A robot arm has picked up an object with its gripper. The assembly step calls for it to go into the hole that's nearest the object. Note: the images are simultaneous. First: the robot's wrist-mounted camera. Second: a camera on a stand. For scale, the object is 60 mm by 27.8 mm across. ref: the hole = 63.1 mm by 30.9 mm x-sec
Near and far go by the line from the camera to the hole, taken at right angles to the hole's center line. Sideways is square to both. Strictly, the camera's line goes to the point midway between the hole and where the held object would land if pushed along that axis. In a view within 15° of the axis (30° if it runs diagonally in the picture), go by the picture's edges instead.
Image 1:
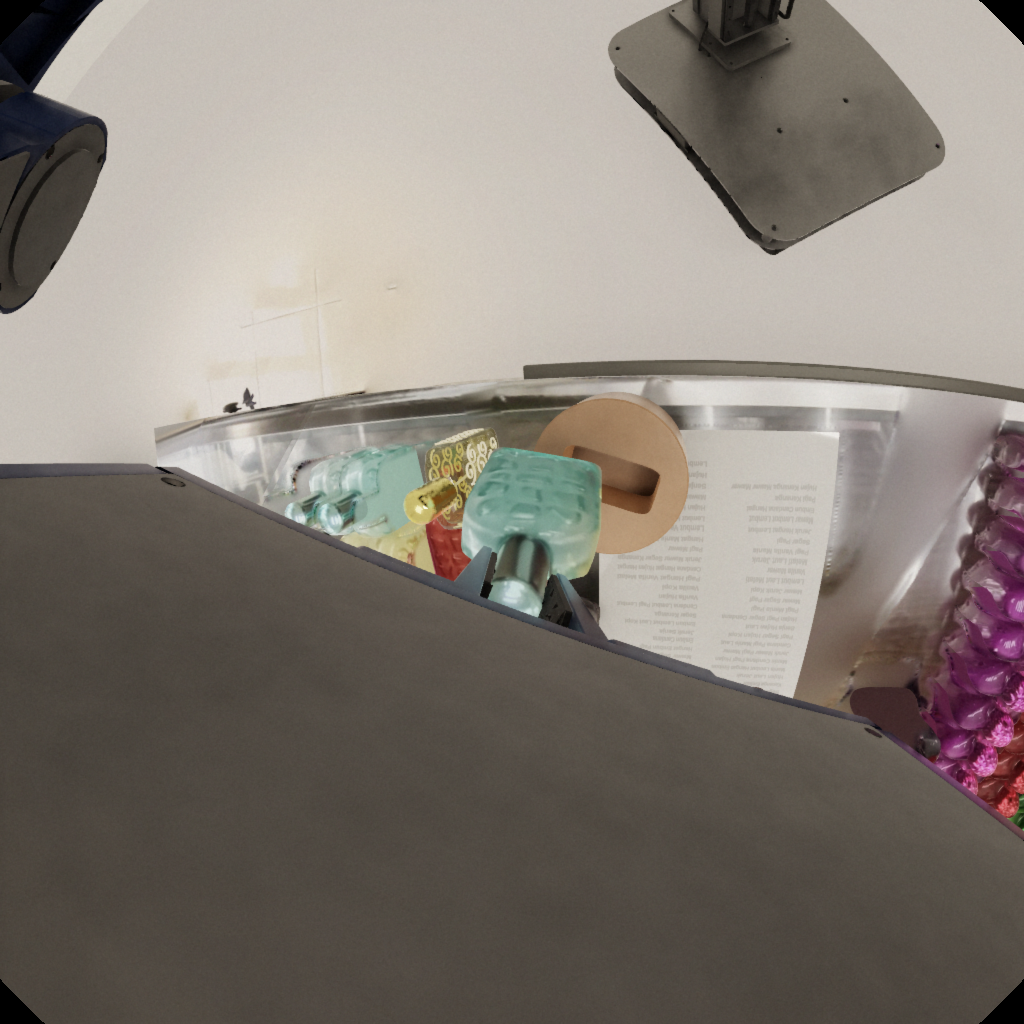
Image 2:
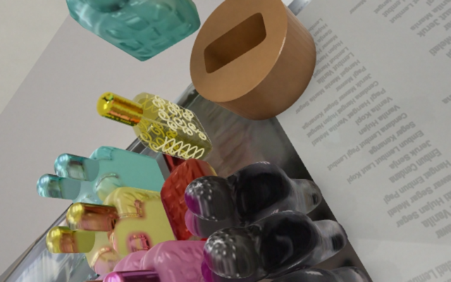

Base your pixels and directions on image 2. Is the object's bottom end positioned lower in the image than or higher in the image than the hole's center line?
Lower
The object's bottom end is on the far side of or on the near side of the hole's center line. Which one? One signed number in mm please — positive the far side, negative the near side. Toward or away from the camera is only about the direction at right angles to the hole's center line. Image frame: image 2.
21.1
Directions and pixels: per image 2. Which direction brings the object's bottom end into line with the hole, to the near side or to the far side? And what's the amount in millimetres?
21.1 mm to the near side
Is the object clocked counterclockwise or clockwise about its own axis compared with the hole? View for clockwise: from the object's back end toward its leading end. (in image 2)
Counterclockwise
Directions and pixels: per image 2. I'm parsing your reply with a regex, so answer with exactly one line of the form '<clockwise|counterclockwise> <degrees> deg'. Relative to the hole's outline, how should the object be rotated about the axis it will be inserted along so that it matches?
clockwise 4 deg
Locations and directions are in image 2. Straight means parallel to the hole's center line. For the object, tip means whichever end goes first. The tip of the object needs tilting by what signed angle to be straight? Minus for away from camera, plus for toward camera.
+13°
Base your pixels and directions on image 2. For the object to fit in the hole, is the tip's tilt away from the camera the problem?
Yes
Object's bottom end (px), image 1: (544, 475)
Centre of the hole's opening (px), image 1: (607, 479)
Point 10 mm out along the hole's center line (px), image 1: (605, 483)
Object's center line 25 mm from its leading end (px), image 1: (539, 497)
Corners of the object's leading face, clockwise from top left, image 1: (493, 443), (603, 462), (593, 507), (489, 488)
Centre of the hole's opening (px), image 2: (232, 44)
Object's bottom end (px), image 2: (167, 33)
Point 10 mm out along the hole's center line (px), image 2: (225, 38)
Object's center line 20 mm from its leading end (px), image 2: (151, 20)
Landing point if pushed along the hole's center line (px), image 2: (205, 57)
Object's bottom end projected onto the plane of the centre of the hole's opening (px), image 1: (563, 458)
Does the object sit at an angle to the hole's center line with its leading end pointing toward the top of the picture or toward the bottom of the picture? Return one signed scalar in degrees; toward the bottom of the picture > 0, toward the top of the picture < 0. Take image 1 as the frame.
-10
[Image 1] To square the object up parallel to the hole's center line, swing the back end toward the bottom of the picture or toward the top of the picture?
Up
